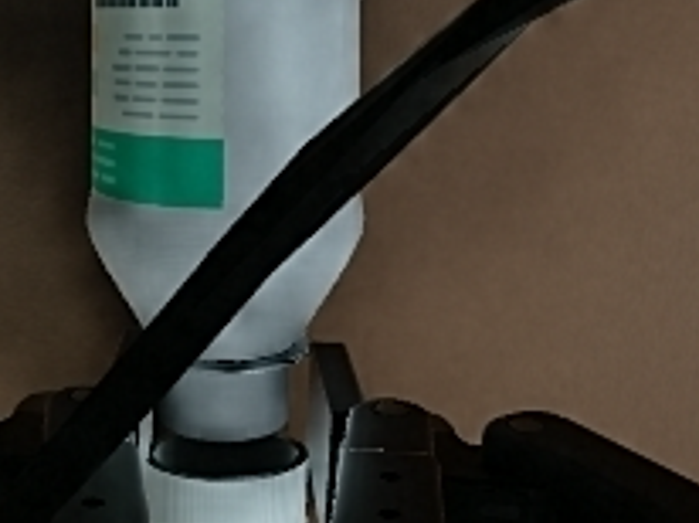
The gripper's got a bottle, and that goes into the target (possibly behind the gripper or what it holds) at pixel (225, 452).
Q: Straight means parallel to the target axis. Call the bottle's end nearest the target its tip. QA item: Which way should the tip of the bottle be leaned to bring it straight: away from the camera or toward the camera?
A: The tip should be leaned 5° toward the camera.
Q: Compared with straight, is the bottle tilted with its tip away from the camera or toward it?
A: It's tilted with its tip away from the camera.
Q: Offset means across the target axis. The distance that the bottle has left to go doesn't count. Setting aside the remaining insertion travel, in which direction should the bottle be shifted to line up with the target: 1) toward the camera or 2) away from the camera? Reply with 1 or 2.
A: 1
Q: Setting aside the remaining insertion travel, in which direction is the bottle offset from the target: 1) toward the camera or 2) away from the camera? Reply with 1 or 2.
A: 2
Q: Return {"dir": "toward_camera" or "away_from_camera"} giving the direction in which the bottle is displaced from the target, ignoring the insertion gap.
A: {"dir": "away_from_camera"}
